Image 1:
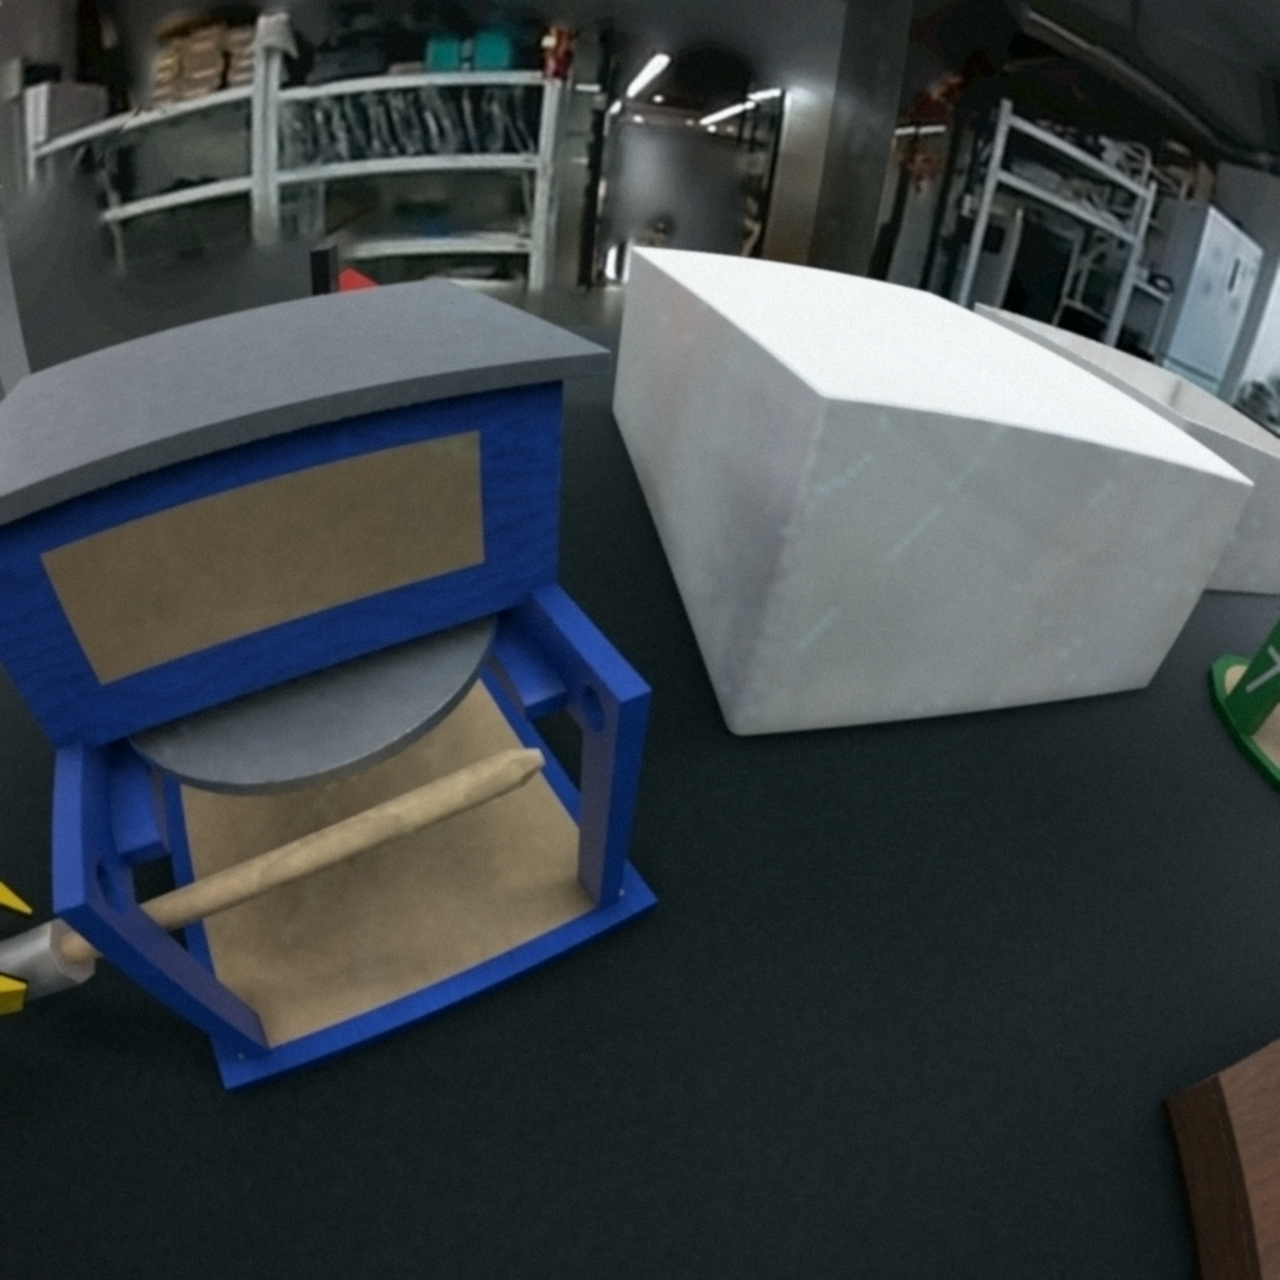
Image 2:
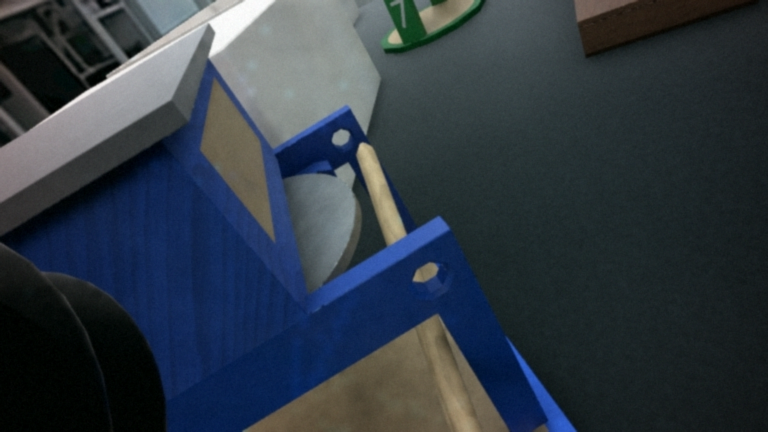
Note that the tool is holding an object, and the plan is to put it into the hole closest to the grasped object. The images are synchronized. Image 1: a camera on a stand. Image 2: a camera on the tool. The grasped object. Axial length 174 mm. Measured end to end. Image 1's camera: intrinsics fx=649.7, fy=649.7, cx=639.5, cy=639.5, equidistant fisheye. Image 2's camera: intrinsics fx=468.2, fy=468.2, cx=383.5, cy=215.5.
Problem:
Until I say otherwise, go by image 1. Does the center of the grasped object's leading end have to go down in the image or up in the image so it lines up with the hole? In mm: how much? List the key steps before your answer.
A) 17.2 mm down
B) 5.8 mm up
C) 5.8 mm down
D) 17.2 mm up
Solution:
Leading end at x=542, y=755, hole at x=591, y=706
Gap along the axis ≈ 15.9 mm
Pushed straight in, it lands at x=606, y=728
Its miss has a component of 26.0 px down in the image
Scale that way ≈ 4.51 px/mm
Offset = 26.0 / 4.51 = 5.8 mm
Final answer: B
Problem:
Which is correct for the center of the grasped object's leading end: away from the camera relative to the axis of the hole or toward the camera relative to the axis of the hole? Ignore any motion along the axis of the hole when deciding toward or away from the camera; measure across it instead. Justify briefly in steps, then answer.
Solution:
Image 1: leading end at x=542, y=755, hole at x=591, y=706
Image 2: leading end at x=362, y=145, hole at x=342, y=139
Let g be the gap along the axis, d the offset away from image 1's camera, and s the offset downward in image 1
s ≈ 5.8 mm
In image 1 it looks 13.6 mm out along the axis: 0.93 g + 0.37 d - 0.01 s = 13.6
In image 2 it looks 6.5 mm across the axis (right is positive): -0.63 d + 0.78 s = 6.5
Solving: g = 15.9 mm, d = -3.1 mm
Final answer: toward
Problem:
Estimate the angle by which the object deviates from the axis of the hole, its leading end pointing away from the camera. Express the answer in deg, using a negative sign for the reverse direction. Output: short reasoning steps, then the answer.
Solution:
If it were straight, the object would be seen about 74° from end-on
It's seen about 91° from end-on
Its tail end leans 91 - 74 = 17° away from the camera, so its leading end points toward the camera
Final answer: -17
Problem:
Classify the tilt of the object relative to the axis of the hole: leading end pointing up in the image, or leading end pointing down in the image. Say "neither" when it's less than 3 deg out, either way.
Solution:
neither
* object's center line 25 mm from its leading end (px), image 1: x=435, y=802
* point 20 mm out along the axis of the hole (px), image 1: x=511, y=739
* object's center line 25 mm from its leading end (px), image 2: x=375, y=180
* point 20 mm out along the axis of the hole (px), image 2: x=351, y=154
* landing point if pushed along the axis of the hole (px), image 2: x=355, y=134
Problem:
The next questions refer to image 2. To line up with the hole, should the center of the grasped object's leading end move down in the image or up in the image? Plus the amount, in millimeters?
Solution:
2.0 mm down
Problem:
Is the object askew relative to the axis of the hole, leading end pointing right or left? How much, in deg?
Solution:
1 deg right
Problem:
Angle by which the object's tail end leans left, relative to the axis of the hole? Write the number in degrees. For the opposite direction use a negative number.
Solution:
+1
